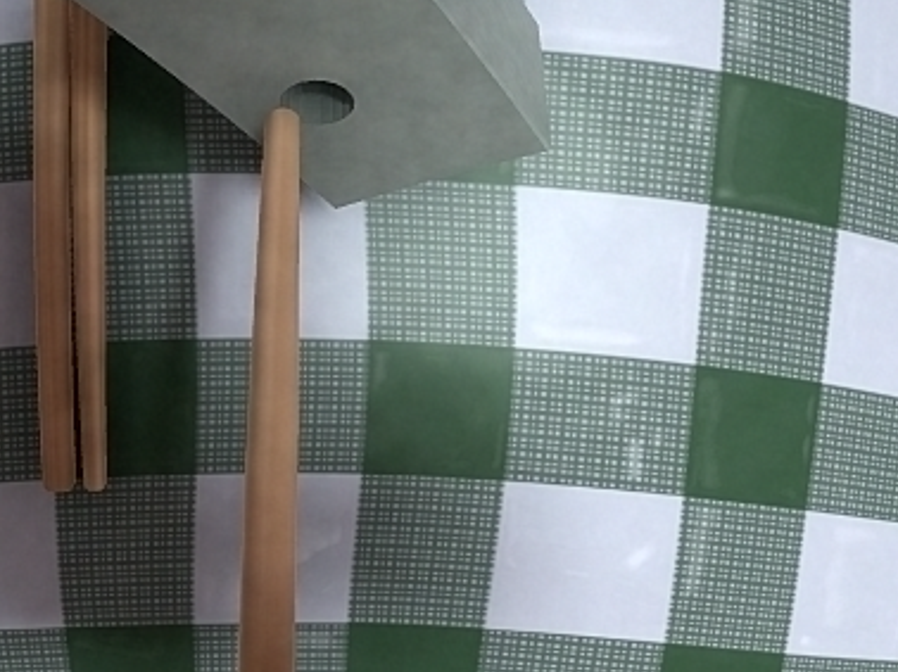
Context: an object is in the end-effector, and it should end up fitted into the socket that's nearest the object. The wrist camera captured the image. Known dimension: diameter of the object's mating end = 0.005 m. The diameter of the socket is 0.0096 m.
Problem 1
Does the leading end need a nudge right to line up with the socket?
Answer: Yes
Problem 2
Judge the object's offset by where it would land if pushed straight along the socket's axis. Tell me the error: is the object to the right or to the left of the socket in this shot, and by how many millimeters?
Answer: To the left, 4.3 millimeters
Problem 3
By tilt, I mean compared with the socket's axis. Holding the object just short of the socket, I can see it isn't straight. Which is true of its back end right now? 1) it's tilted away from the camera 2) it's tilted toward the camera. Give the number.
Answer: 2
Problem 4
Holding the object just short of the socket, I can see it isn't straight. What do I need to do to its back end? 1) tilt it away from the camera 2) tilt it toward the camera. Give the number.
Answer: 1
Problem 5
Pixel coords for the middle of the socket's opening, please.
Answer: [317, 103]
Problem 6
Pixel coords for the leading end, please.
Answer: [282, 114]
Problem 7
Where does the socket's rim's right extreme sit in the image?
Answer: [354, 104]
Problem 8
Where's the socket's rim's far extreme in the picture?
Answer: [315, 124]
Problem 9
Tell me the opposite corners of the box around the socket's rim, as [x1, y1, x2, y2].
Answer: [279, 80, 354, 124]
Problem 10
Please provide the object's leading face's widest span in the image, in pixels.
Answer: 35
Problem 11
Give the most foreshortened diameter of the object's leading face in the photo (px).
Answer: 21
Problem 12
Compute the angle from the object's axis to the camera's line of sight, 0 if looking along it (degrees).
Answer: 49.0
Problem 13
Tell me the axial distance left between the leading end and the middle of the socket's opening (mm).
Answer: 2.3
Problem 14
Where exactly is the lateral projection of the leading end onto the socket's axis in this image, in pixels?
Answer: [316, 115]
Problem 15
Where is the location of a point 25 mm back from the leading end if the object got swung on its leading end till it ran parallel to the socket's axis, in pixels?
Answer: [277, 270]
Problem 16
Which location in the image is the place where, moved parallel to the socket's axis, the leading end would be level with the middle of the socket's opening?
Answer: [283, 101]
